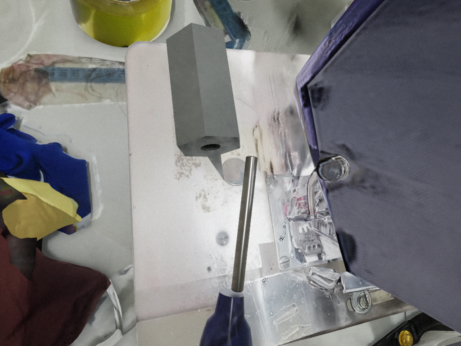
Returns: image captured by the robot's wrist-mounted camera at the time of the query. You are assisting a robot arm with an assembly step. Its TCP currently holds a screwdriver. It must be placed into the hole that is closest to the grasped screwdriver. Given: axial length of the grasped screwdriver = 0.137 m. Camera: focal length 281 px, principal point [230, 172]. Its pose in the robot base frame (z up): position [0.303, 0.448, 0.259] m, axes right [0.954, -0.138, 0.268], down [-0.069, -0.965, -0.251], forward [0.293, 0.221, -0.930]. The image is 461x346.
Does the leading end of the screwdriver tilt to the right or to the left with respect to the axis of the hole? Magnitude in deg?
Right, 14°
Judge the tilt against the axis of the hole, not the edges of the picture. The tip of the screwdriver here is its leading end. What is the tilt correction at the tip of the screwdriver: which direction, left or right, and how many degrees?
Left, 14°
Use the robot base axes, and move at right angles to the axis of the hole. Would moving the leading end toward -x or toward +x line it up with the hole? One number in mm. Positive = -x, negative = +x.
17.6
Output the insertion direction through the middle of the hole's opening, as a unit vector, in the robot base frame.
[0.00, 1.00, 0.00]
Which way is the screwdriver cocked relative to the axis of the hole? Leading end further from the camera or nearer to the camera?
Nearer
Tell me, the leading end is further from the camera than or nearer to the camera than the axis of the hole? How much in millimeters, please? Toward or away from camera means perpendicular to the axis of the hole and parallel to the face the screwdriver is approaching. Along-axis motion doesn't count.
Further, 10.5 mm
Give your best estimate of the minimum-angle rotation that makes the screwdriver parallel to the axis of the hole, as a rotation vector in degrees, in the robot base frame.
[-12, 0, 11]
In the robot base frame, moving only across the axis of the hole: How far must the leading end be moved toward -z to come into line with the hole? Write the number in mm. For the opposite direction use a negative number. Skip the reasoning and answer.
-5.2
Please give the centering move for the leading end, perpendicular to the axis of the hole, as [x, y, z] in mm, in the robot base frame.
[-17.6, 0.0, 5.2]
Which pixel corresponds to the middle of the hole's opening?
[210, 147]
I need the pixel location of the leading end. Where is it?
[251, 156]
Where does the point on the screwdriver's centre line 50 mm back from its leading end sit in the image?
[239, 285]
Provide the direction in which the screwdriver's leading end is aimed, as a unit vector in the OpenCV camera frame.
[0.10, -0.99, 0.08]
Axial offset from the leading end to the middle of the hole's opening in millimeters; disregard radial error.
2.8 mm
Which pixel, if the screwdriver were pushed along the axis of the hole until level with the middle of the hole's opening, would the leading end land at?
[250, 149]
